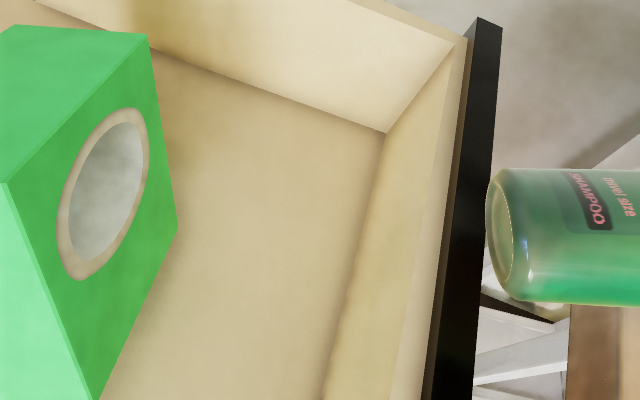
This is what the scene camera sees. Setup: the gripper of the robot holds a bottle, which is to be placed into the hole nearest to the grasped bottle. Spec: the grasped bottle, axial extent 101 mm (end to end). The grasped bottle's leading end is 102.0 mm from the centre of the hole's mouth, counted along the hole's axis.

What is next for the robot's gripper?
Swing the bottle's back end 3.1° down in the image and 2.5° away from the camera, pivoting on its leading end. Shift the bottle 2.5 mm up in the image and 1.7 mm towards the camera. Then slide it straight in.
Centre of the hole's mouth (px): x=111, y=186
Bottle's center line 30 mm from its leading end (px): x=618, y=234
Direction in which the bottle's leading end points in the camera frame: [-1.00, -0.03, 0.08]
